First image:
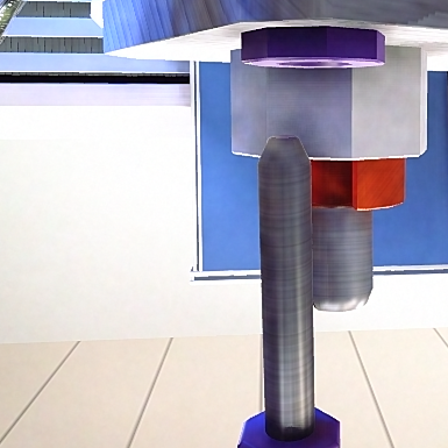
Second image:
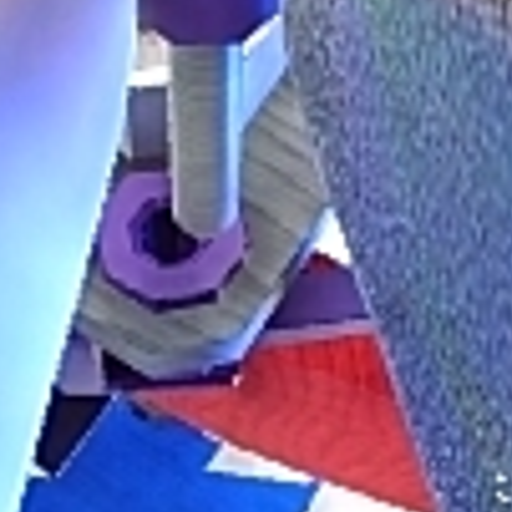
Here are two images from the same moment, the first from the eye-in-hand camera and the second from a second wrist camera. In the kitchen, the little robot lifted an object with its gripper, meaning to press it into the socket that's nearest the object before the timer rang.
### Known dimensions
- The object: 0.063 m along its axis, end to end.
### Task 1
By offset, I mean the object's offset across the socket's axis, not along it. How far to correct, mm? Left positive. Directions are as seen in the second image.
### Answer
3.9 mm
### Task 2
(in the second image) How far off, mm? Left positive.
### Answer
-3.9 mm
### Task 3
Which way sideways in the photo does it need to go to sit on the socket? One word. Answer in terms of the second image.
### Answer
left
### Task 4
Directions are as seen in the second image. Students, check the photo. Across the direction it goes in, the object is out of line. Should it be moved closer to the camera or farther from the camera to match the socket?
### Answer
Farther
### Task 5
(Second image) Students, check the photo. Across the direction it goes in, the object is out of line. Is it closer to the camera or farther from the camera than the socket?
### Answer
Closer
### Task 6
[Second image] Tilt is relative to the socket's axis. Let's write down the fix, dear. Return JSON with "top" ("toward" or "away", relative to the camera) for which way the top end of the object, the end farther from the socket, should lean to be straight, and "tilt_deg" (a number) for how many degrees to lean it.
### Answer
{"top": "toward", "tilt_deg": 5}
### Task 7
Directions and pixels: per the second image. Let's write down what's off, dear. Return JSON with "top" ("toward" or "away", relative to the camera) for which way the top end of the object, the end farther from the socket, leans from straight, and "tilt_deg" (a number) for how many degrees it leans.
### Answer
{"top": "away", "tilt_deg": 5}
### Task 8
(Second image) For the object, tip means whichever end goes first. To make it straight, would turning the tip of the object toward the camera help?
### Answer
No
